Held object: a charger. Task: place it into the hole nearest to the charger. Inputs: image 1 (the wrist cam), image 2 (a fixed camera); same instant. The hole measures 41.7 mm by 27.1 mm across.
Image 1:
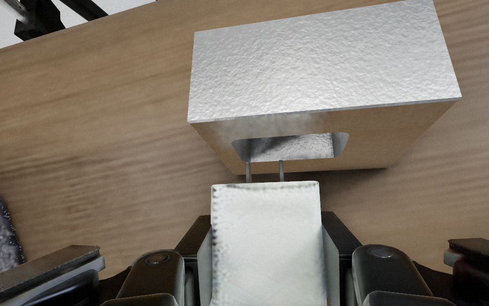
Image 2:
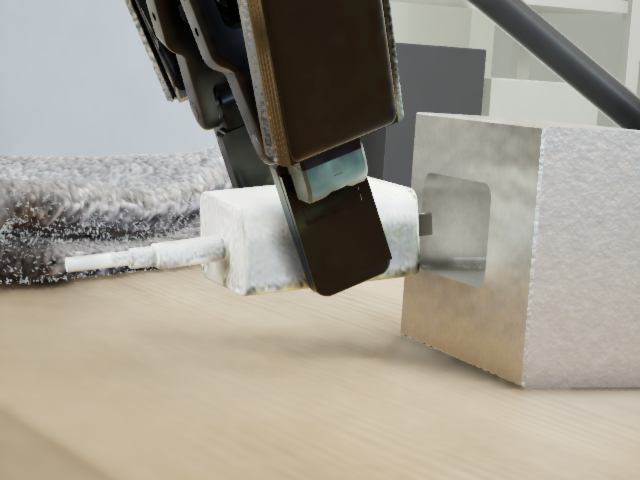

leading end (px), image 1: [264, 162]
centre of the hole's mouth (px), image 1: [289, 149]
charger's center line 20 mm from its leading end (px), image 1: [266, 215]
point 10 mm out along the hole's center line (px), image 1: [290, 174]
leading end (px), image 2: [421, 220]
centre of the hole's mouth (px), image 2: [453, 228]
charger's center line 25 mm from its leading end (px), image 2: [335, 229]
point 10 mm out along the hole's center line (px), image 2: [418, 227]
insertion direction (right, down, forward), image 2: [0.93, 0.03, 0.35]
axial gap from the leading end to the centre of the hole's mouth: 5 mm
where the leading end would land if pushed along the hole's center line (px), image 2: [438, 220]
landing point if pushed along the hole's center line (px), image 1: [264, 150]
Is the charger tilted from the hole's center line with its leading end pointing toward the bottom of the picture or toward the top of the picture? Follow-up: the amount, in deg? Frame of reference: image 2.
up, 8 degrees
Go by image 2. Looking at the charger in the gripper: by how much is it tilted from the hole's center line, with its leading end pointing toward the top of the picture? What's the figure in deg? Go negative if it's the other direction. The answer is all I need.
8
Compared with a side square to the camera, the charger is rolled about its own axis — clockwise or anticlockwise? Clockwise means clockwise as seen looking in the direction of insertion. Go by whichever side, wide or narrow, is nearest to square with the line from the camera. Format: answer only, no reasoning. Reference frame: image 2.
clockwise
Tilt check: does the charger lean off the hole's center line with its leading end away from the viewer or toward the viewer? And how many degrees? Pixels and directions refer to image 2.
toward, 1 degree
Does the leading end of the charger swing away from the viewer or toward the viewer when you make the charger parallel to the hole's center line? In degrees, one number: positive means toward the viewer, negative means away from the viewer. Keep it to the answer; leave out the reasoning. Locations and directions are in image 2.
-1
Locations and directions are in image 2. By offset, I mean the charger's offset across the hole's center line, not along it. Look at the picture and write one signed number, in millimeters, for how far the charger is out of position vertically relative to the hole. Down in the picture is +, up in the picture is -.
-2 mm
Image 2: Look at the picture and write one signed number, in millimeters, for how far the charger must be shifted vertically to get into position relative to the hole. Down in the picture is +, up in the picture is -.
+2 mm
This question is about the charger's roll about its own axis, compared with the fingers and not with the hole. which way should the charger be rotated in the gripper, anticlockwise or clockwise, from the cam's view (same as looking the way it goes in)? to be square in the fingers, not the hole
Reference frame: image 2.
clockwise
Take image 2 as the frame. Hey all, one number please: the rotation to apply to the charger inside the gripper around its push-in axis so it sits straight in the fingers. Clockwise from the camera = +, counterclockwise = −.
6°
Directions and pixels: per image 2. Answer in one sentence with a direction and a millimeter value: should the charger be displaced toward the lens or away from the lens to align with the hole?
It should be displaced 9 mm toward the lens.
